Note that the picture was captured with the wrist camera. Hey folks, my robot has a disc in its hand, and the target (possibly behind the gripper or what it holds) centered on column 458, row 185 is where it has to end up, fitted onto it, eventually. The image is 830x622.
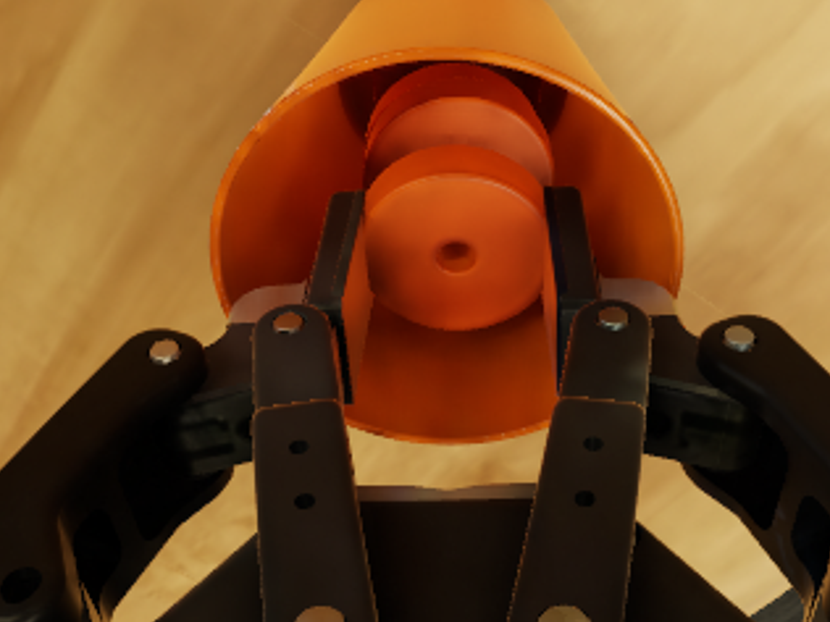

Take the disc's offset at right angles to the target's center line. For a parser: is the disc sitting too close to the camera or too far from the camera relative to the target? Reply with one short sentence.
It is too far from the camera.
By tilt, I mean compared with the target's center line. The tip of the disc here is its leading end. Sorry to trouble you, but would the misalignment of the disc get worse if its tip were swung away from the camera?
No
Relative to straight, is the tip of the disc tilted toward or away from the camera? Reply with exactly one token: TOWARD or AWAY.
TOWARD
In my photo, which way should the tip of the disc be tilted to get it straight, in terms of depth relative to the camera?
Away from the camera
